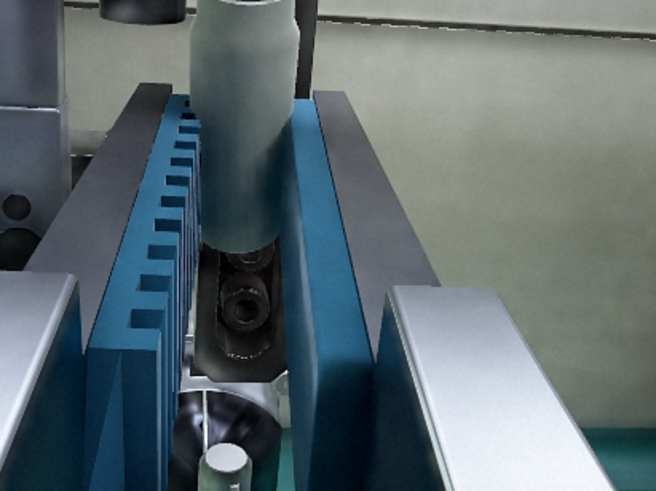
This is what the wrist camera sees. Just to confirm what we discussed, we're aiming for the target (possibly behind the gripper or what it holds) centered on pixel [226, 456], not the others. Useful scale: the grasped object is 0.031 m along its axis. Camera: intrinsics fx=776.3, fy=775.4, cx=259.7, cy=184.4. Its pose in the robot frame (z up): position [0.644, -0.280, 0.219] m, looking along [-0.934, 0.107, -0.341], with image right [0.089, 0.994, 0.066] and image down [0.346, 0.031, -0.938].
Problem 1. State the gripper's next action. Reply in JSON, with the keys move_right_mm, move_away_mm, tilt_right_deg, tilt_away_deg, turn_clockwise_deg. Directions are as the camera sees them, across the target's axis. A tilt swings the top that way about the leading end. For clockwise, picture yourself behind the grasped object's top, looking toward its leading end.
{"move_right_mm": 0.5, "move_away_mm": 2.9, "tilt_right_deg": 1, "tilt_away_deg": 19, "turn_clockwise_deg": 0}

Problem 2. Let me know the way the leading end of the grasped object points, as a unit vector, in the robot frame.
[-0.32, 0.04, -0.95]

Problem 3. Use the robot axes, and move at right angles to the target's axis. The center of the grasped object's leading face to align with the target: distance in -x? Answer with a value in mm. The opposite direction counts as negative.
+2.8

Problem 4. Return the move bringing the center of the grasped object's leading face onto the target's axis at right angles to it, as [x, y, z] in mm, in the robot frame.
[-2.8, 0.8, 0.0]

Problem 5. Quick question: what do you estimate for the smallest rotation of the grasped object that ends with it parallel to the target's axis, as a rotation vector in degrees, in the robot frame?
[-2, -18, 0]

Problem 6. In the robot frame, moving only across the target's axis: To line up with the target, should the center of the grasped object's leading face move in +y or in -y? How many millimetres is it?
+y, 0.8 mm
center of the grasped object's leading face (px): (236, 223)
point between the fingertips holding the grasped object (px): (239, 159)
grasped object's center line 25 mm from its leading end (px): (244, 35)
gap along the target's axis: 36.4 mm
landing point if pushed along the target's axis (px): (221, 470)
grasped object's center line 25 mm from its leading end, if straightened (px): (249, 11)
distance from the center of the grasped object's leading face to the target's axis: 2.9 mm
